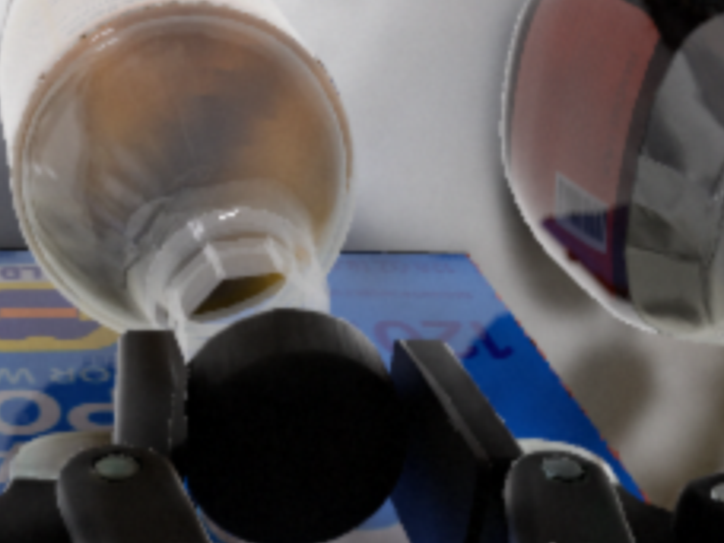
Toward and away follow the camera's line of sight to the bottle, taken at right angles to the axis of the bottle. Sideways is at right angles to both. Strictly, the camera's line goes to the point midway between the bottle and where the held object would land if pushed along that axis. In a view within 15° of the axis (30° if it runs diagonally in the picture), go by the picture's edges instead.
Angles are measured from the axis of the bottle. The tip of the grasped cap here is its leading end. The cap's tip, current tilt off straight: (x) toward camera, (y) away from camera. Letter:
y
